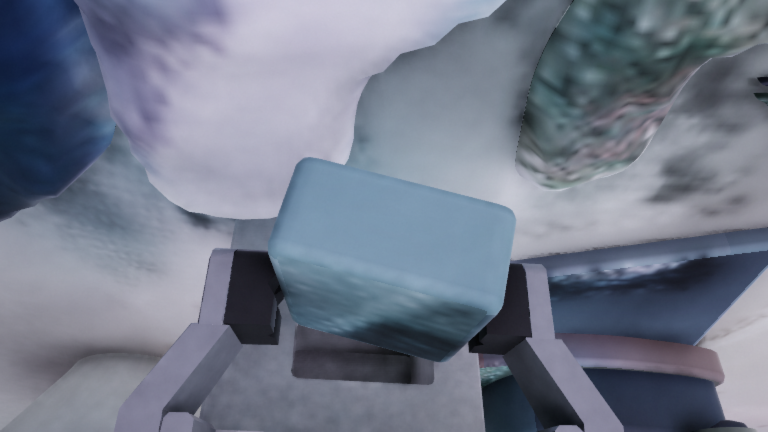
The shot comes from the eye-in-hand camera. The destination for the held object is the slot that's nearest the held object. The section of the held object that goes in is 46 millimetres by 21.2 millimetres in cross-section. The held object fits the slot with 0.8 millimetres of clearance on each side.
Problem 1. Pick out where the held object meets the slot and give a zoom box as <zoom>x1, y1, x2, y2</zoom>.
<zoom>210, 52, 590, 432</zoom>
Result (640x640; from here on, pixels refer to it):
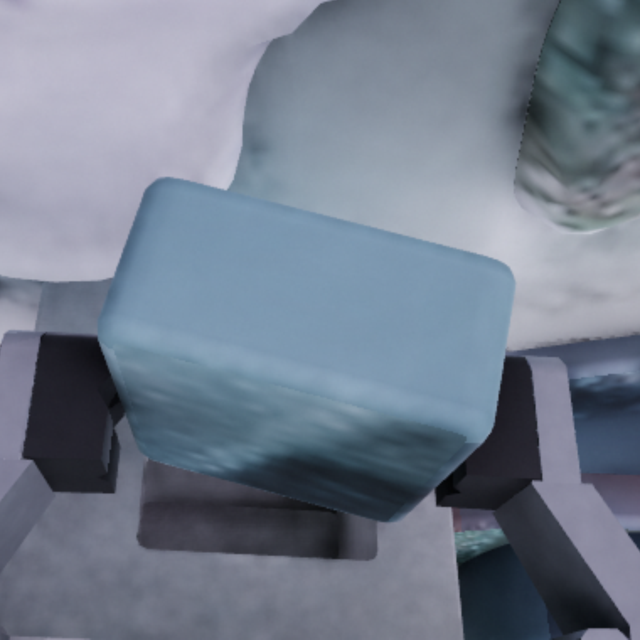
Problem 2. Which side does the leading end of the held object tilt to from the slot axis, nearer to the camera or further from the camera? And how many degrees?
11 degrees further
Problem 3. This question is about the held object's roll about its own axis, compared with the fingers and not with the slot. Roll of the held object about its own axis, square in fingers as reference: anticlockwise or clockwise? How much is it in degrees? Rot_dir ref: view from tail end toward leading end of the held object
13 degrees clockwise
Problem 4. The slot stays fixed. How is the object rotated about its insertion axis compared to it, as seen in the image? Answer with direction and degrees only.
clockwise 13 degrees
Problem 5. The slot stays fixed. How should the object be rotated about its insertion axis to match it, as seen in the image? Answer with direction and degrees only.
counterclockwise 13 degrees
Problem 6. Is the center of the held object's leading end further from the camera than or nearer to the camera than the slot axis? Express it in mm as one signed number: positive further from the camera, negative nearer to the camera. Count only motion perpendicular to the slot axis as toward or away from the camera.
-0.4
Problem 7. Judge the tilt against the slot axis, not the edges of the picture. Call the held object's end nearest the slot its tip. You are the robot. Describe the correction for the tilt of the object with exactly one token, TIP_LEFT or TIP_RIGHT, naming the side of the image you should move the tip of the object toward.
TIP_LEFT
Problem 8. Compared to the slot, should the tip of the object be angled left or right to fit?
Left.
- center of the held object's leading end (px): [282, 434]
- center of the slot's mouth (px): [260, 498]
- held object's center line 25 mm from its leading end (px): [290, 391]
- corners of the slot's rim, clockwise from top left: [146, 437], [373, 452], [378, 561], [135, 548]
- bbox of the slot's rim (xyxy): [135, 437, 378, 561]
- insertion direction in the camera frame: [-0.16, 0.55, 0.82]
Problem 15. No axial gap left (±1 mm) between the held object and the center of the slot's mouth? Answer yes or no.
no
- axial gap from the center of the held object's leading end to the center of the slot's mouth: 32.4 mm
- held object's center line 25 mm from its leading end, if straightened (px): [306, 366]
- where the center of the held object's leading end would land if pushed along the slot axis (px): [258, 499]
